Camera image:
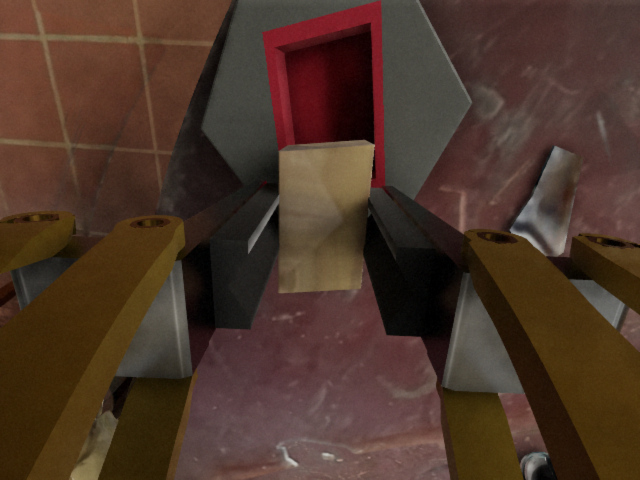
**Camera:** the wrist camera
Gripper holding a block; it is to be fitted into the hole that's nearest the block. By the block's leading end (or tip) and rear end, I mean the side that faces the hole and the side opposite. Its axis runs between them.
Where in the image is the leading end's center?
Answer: (323, 204)
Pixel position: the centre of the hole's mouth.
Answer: (327, 116)
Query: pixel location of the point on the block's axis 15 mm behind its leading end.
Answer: (322, 214)
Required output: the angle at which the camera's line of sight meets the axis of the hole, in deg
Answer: 7
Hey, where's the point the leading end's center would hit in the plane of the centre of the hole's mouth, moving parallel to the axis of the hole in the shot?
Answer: (324, 200)
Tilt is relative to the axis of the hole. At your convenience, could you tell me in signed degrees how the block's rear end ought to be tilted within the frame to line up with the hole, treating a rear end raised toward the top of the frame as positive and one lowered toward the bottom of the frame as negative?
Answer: -3°
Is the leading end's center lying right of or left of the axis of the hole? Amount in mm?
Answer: 1 mm left
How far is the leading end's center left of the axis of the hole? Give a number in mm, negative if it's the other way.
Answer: 1
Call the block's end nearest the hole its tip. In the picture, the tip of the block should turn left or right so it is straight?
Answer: right
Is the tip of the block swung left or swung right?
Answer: It's swung left.
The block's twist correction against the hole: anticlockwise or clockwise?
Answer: The twist correction is anticlockwise.
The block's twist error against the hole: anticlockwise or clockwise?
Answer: The twist error is clockwise.
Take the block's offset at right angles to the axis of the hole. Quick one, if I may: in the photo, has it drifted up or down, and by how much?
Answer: Down, 34 mm
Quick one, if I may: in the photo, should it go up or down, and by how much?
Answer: Up, 34 mm
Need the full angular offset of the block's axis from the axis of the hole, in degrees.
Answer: 7
